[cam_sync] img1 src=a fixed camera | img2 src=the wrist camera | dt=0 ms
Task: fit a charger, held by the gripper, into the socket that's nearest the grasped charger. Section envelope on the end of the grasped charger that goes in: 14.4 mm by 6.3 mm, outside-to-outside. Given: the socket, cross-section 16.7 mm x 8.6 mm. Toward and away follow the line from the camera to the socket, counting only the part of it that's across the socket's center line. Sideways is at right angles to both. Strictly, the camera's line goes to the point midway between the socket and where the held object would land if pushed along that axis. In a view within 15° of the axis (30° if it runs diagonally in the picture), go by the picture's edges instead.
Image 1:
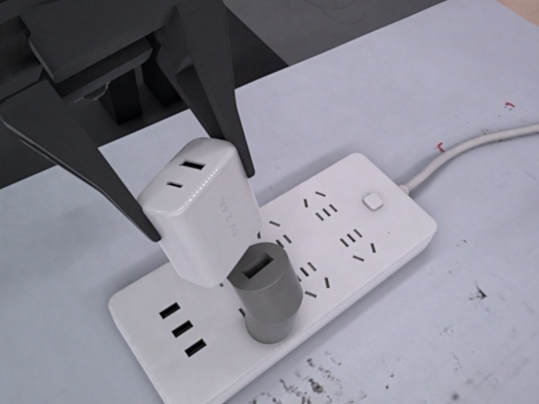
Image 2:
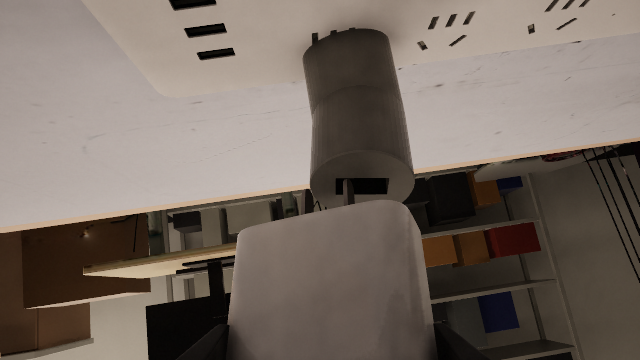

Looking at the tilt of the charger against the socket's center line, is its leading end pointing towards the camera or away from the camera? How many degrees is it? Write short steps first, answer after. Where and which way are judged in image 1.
If it were straight, the charger would be seen about 47° from end-on
It's seen about 42° from end-on
Its rear end leans 47 - 42 = 5° towards the camera, so its leading end points away from the camera
So: Away, 5°
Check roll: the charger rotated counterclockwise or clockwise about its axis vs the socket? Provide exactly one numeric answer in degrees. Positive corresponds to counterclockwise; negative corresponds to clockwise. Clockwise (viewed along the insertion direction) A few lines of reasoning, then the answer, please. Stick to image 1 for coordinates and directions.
Across its leading end, its midline runs from (224, 276) to (239, 255)
Matched to the socket, that would run from (220, 274) to (242, 257)
So it's rolled about 21° counterclockwise
So: 21
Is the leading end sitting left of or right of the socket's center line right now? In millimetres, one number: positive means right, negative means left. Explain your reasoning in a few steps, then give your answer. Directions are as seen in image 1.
Leading end at (231, 266), socket at (257, 265)
Gap along the axis ≈ 4.6 mm
Pushed straight in, it lands at (234, 271)
Its miss has a component of 22.9 px left
Scale that way ≈ 1.93 px/mm
Offset = 22.9 / 1.93 = 11.9 mm
So: -11.9
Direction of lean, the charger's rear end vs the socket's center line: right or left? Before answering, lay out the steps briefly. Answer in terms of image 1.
Leading end at (231, 266)
50 mm back along its center line: (198, 198)
If it were straight, that would be at (192, 196)
The difference has a component of 4.1 px right
At about 2.23 px/mm, that's 4.1 / 2.23 = 1.8 mm
Its rear end leans asin(1.8 / 50) = 2° that way, so its leading end points left
So: Right
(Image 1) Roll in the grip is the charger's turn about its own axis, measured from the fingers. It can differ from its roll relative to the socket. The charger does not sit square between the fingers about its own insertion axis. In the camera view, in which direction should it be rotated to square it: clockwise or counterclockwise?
Clockwise
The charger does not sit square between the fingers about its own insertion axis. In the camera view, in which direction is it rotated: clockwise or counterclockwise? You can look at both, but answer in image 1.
Counterclockwise
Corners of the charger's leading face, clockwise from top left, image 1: (235, 254), (243, 257), (228, 278), (220, 275)
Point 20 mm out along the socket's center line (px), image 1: (244, 239)
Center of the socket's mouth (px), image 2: (361, 186)
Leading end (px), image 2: (327, 185)
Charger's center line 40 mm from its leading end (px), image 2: (329, 321)
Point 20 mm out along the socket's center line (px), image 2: (364, 241)
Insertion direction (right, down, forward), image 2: [0.02, -0.78, 0.62]
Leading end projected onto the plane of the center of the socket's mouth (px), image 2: (327, 173)
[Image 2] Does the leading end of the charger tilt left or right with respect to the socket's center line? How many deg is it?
Left, 1°
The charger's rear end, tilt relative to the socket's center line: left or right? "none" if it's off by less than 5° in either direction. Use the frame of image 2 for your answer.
none
